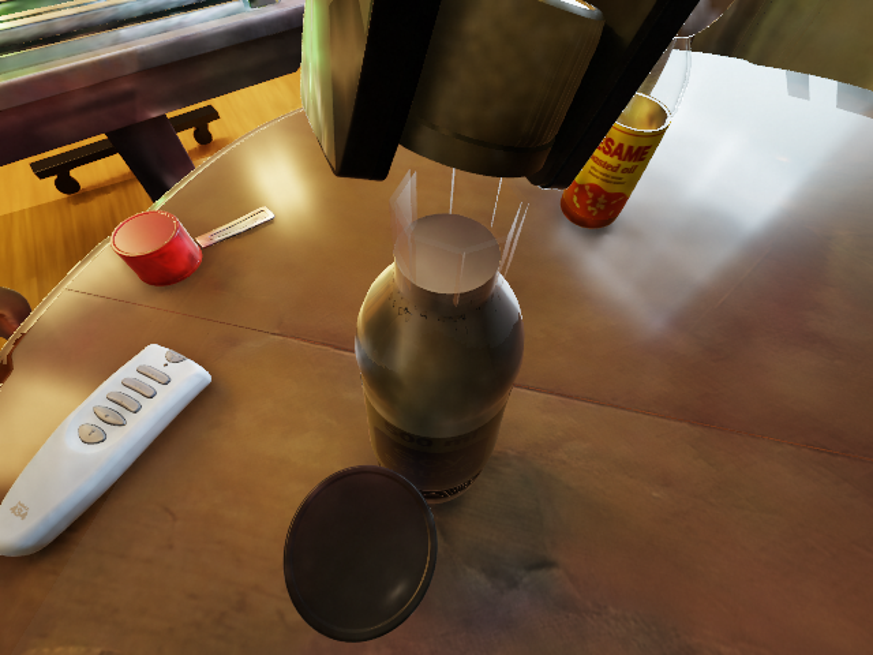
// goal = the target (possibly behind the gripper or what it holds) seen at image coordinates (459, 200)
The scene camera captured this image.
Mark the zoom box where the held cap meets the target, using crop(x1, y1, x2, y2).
crop(230, 0, 680, 450)
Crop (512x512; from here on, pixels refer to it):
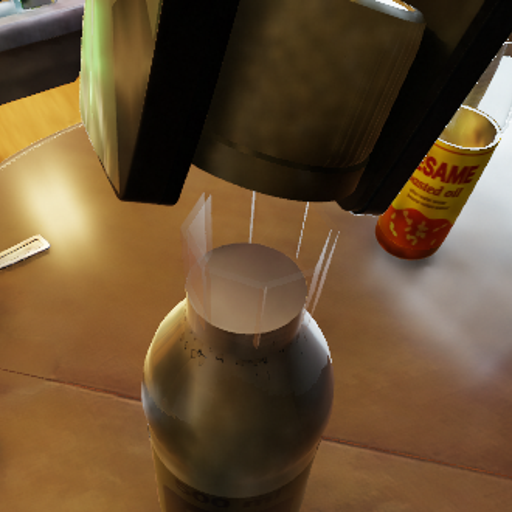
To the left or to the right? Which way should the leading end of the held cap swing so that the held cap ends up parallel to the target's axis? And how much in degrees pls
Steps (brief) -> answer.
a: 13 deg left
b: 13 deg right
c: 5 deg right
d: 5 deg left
Leading end at [253, 141]
10 mm back along its center line: [277, 64]
If it were straight, that would be at [259, 66]
The difference has a component of 17.4 px to the right
At about 7.63 px/mm, that's 17.4 / 7.63 = 2.3 mm
Its tail end leans asin(2.3 / 10) = 13° that way, so its leading end points to the left
Final answer: b
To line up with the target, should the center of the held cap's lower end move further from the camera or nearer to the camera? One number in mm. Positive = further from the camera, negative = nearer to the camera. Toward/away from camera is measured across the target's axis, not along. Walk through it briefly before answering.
Leading end at [253, 141], target at [260, 228]
Gap along the axis ≈ 15.0 mm
Pushed straight on, it lands at [247, 223]
Its miss has a component of 4.0 px further from the camera
Scale that way ≈ 3.83 px/mm
Offset = 4.0 / 3.83 = 1.0 mm
Final answer: -1.0
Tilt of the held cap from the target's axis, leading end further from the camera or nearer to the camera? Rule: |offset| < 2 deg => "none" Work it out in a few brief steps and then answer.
If it were straight, the held cap would be seen about 59° from end-on
It's seen about 72° from end-on
Its tail end leans 72 - 59 = 13° further from the camera, so its leading end points nearer to the camera
Final answer: Nearer
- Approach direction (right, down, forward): [-0.04, 0.52, 0.85]
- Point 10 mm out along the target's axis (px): [265, 177]
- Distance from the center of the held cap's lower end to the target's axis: 2.5 mm
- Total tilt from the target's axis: 18 deg
